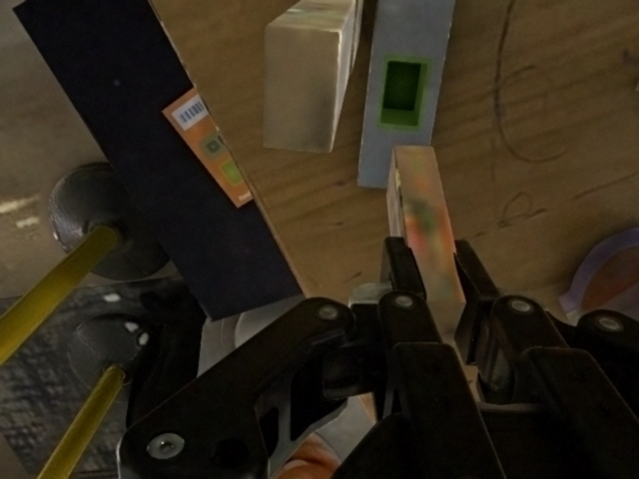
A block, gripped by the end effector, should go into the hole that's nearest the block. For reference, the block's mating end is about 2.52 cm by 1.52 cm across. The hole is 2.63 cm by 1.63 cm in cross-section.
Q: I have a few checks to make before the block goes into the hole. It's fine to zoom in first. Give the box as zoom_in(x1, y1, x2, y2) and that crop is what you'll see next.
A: zoom_in(270, 30, 590, 350)
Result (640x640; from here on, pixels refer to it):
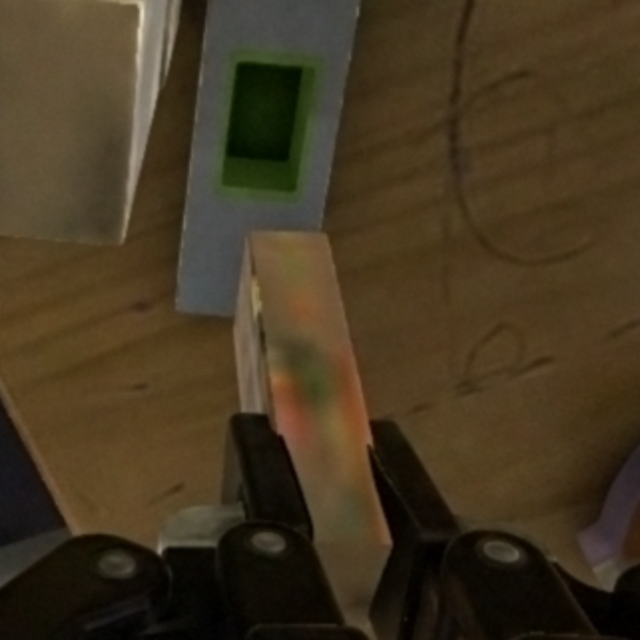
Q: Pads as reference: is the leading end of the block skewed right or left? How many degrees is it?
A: 1° right
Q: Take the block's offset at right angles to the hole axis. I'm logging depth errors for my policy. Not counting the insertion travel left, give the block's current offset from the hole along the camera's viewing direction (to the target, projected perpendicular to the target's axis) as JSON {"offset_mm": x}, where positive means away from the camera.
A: {"offset_mm": 22}
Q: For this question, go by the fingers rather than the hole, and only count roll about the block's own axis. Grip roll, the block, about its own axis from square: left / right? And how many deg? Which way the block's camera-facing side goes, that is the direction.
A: 2° left
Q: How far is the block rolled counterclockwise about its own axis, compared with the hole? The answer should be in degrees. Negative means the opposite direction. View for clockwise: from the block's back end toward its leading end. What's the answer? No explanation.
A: 2
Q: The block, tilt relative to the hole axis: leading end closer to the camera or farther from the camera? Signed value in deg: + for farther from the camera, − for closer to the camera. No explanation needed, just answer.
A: -16
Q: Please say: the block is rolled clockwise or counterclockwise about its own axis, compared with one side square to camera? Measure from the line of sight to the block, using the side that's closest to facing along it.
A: Clockwise
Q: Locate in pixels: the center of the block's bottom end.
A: (278, 283)
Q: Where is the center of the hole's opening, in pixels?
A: (266, 128)
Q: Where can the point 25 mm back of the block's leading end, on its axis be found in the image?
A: (289, 369)
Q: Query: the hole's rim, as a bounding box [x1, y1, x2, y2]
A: [220, 60, 315, 192]
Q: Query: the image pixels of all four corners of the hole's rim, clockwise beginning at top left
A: (236, 60), (315, 67), (295, 192), (220, 185)
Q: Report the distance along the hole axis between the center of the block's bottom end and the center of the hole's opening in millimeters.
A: Hard to tell when looking along the axis: roughly 16 to 41 mm. A look from the side would help.
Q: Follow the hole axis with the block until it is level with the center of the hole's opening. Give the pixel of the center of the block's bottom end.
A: (269, 230)
